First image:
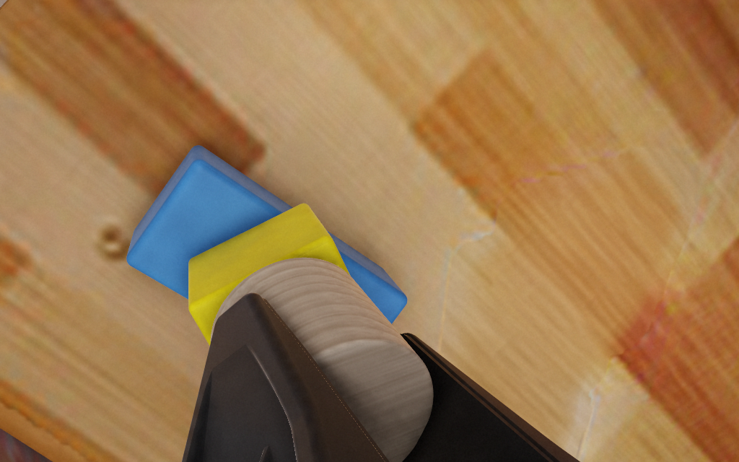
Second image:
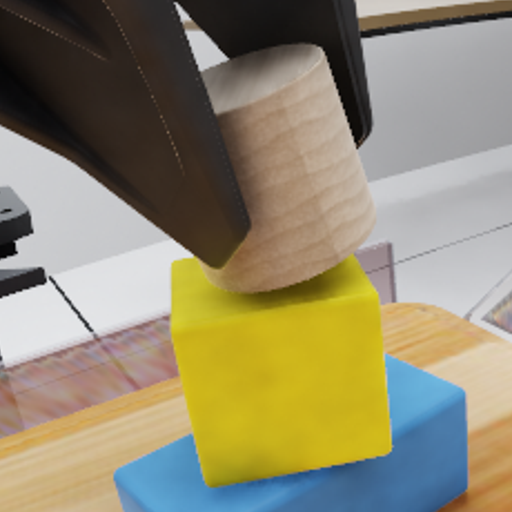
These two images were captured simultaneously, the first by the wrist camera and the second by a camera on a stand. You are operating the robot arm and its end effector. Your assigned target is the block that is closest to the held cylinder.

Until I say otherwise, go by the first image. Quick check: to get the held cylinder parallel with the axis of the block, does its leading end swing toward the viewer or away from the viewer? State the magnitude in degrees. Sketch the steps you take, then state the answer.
Leading end at (290, 329)
10 mm back along its center line: (307, 357)
If it were straight, that would be at (298, 351)
The difference has a component of 10.7 px away from the viewer
At about 5.07 px/mm, that's 10.7 / 5.07 = 2.1 mm
Its back end leans asin(2.1 / 10) = 12° that way, so its leading end points toward the viewer
=> 12° away
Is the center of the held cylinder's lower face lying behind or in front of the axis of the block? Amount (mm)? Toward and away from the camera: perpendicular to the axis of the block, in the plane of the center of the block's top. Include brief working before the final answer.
The first image: leading end at (290, 329), block at (295, 339)
The second image: leading end at (289, 239), block at (264, 273)
Let g be the gap along the axis, d the offset away from the first image's camera, and s the offset to the right in the first image
s ≈ -0.3 mm
In the first image it looks -2.2 mm out along the axis: 0.43 g + 0.9 d = -2.2
In the second image it looks 4.9 mm out along the axis: 0.93 g + 0.03 d - 0.37 s = 4.9
Solving: g = 5.3 mm, d = -5.0 mm
=> 5.0 mm in front
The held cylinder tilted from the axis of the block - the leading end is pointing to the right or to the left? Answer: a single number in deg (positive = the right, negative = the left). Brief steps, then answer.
Leading end at (290, 329)
10 mm back along its center line: (307, 357)
If it were straight, that would be at (298, 351)
The difference has a component of 7.0 px to the right
At about 5.68 px/mm, that's 7.0 / 5.68 = 1.2 mm
Its back end leans asin(1.2 / 10) = 7° that way, so its leading end points to the left
=> -7
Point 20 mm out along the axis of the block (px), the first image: (312, 386)
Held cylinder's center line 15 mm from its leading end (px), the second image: (259, 161)
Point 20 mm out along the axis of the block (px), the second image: (248, 159)
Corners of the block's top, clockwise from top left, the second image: (168, 258), (341, 229), (380, 291), (168, 328)
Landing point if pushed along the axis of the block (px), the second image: (293, 269)
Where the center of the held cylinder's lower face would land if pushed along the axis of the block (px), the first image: (286, 318)
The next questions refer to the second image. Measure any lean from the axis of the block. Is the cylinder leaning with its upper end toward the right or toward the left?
Its upper end is leaning toward the left.
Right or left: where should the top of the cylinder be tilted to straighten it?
right
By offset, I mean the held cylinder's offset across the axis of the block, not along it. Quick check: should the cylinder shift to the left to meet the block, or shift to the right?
It should shift to the left.
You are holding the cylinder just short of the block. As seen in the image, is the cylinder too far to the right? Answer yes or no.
Yes
